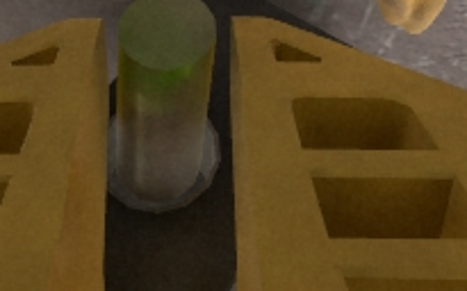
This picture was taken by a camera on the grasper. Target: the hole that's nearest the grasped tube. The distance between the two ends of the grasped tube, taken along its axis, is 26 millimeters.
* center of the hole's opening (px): (158, 150)
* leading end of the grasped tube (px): (158, 161)
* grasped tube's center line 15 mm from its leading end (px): (162, 91)
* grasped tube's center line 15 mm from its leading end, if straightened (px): (161, 91)
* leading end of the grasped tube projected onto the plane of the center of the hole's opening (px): (158, 172)
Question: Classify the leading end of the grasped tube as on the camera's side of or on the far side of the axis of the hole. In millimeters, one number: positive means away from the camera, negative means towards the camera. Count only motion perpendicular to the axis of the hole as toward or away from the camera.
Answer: -3.3
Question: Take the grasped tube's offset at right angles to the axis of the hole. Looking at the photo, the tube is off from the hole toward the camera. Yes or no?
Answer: Yes
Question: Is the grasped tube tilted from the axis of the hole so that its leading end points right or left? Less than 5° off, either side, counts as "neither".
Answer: neither
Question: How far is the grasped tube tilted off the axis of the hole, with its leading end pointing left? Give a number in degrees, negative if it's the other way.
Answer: 0.5
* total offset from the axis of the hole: 3.3 mm
